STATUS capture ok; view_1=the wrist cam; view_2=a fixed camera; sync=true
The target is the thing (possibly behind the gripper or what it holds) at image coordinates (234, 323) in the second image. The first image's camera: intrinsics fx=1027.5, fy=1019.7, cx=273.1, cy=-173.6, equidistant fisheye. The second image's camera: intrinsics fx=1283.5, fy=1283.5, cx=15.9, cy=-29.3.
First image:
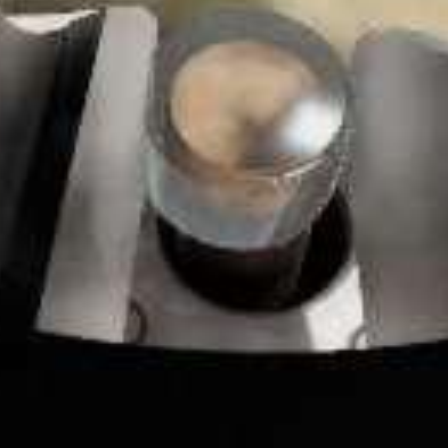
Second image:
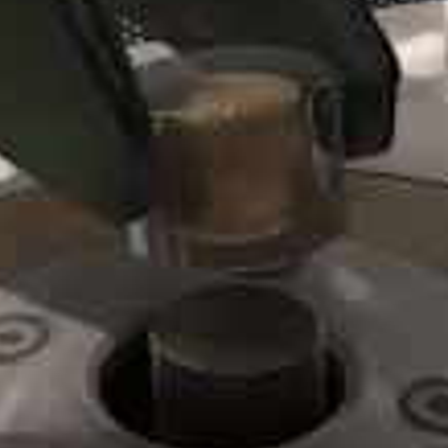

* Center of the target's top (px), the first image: (248, 191)
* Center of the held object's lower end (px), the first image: (238, 161)
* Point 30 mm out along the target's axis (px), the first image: (266, 53)
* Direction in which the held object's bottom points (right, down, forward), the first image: [-0.09, 0.73, 0.68]
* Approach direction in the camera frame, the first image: [-0.09, 0.78, 0.61]
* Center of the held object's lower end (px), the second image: (233, 224)
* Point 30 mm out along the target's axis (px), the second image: (218, 63)
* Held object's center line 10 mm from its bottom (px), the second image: (223, 137)
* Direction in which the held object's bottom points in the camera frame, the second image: [0.14, 0.97, 0.18]
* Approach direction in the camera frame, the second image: [0.10, 0.96, 0.26]
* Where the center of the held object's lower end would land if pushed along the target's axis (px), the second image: (238, 310)
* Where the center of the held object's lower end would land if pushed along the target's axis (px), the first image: (233, 202)
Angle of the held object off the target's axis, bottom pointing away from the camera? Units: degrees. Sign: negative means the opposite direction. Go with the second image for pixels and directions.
-4.1
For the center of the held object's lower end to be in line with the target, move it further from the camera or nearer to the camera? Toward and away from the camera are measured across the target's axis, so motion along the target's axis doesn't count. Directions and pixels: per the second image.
Nearer
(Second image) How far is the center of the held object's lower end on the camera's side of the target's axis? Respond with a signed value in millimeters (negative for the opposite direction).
-2.6
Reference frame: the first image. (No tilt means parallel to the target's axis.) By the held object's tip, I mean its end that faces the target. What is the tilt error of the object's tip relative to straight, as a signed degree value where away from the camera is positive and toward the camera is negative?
+5.1°
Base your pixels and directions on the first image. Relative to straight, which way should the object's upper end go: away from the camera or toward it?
Its upper end should go away from the camera.
